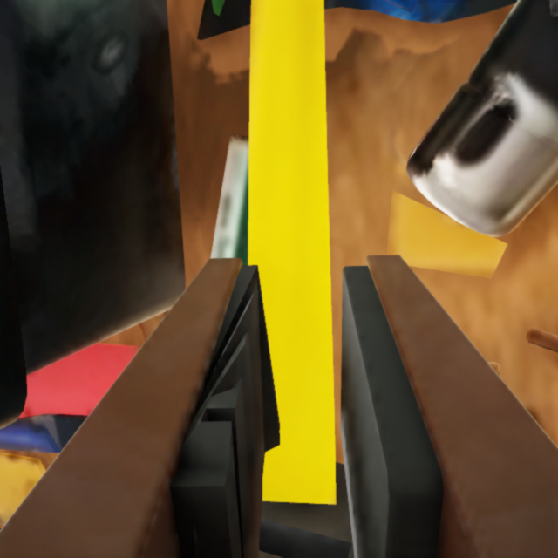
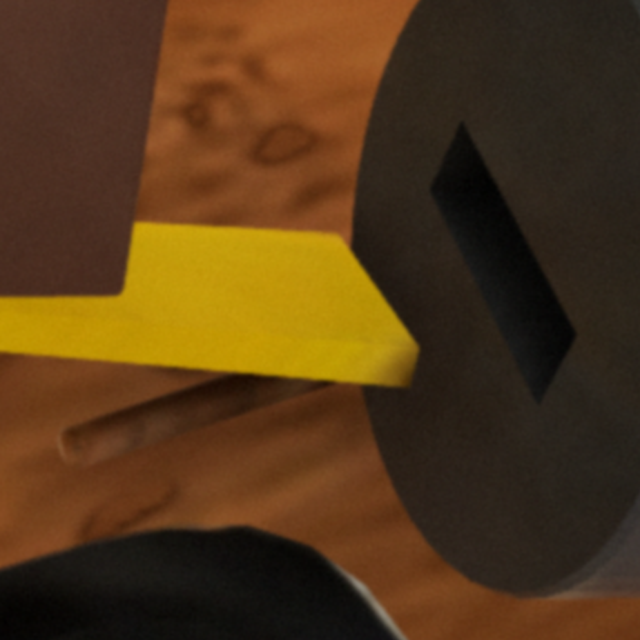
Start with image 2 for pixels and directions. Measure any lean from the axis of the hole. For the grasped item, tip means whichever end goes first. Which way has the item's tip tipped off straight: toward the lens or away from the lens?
Toward the lens, by 4.4°.
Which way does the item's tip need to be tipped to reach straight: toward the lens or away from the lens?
Away from the lens, by 4.4°.
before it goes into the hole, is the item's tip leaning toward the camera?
yes
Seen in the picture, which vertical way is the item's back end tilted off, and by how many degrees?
Up, 2.4°
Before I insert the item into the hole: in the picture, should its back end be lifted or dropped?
Dropped
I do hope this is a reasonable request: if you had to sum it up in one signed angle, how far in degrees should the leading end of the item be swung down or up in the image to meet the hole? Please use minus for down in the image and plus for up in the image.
+2.4°
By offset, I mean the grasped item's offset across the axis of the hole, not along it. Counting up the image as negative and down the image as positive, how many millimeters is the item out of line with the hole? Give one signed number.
+3.1 mm
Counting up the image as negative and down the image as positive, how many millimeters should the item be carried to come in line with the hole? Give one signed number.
-3.1 mm
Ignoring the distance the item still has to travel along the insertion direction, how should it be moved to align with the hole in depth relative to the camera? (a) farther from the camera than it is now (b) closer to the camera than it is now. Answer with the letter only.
b
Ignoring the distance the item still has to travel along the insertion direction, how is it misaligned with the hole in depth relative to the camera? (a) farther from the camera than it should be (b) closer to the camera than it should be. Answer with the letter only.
a
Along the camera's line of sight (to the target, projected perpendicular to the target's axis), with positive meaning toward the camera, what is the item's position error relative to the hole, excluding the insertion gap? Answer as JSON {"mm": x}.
{"mm": -1.4}
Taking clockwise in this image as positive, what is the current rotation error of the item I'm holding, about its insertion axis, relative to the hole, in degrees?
-17.6°
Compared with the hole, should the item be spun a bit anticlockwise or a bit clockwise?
clockwise
